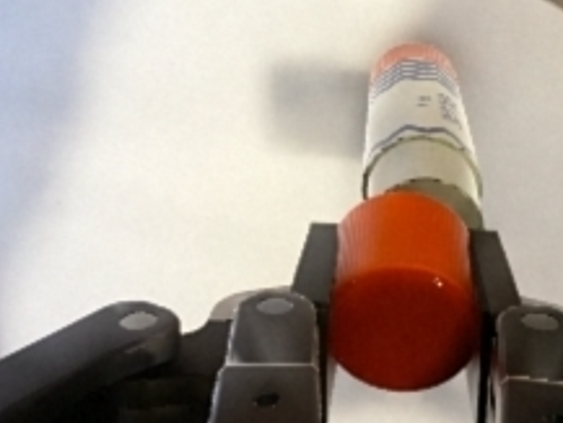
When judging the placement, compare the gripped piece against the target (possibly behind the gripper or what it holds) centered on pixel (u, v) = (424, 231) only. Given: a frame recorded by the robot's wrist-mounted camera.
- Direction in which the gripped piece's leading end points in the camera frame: [0.10, -0.39, 0.92]
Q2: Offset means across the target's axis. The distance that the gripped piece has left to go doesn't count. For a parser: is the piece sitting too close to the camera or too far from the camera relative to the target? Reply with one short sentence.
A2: It is too far from the camera.
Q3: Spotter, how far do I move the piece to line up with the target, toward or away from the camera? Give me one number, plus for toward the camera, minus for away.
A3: +1.7 mm
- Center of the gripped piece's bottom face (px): (401, 251)
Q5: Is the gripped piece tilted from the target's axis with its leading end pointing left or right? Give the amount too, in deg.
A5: 1° right
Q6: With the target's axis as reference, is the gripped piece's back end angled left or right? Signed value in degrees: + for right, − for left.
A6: -1
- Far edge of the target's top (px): (427, 283)
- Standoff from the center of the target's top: 4.7 mm
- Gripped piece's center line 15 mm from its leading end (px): (400, 299)
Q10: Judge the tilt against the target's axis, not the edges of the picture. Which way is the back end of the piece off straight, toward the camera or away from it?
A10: Away from the camera, by 5°.
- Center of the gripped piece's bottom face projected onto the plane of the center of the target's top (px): (401, 239)
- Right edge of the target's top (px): (485, 229)
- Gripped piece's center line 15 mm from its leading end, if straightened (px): (402, 293)
